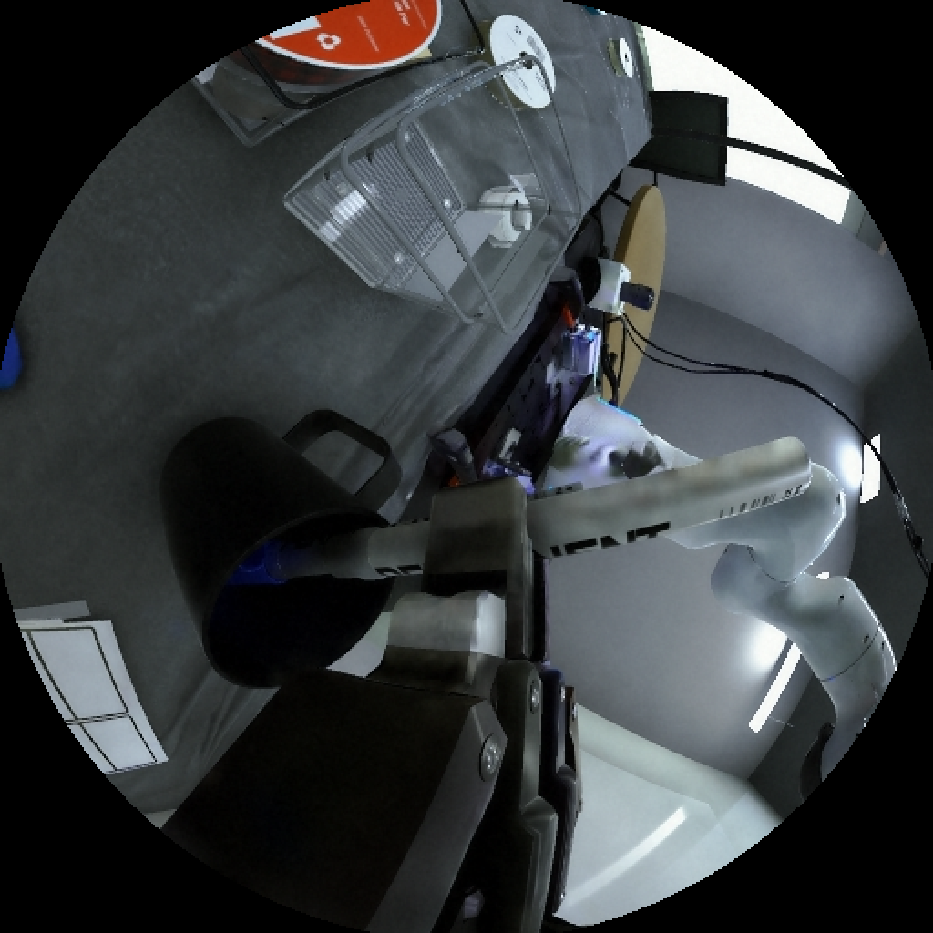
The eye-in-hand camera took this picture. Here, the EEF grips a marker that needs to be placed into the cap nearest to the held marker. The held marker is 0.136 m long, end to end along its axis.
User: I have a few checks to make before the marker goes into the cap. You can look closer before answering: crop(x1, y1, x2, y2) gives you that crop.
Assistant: crop(220, 390, 560, 730)
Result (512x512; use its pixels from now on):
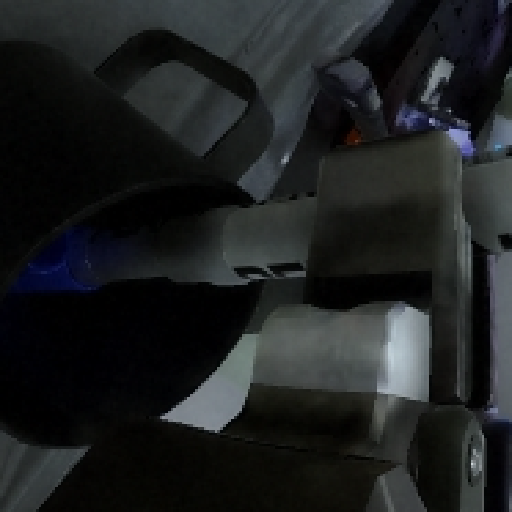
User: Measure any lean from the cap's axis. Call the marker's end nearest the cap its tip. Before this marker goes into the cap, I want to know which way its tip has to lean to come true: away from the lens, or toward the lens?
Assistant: Toward the lens
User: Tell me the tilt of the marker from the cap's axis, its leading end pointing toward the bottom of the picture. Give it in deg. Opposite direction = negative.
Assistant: 1
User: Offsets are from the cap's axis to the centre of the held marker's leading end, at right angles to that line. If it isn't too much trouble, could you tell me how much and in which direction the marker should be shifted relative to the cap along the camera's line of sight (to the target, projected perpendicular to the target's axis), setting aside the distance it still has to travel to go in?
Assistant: 5.6 mm toward the camera
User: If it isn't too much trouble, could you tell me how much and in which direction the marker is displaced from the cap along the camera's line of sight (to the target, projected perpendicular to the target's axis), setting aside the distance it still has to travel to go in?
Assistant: 5.6 mm away from the camera
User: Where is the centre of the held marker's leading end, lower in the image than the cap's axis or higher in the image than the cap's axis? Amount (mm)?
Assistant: lower, 5.3 mm
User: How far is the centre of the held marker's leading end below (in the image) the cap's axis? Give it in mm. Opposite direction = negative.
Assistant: 5.3
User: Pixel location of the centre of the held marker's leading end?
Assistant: (156, 252)
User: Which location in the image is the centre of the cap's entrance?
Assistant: (44, 237)
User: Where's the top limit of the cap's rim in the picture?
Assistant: (42, 206)
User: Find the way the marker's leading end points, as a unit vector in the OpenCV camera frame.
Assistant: [-0.90, 0.22, 0.37]
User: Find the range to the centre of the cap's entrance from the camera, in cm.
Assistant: 13.1 cm
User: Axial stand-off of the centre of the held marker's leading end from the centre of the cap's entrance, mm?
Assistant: 31.5 mm
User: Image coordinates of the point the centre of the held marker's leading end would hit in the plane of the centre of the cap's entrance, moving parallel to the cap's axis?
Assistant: (62, 257)
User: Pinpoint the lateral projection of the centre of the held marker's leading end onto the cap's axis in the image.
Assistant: (138, 229)
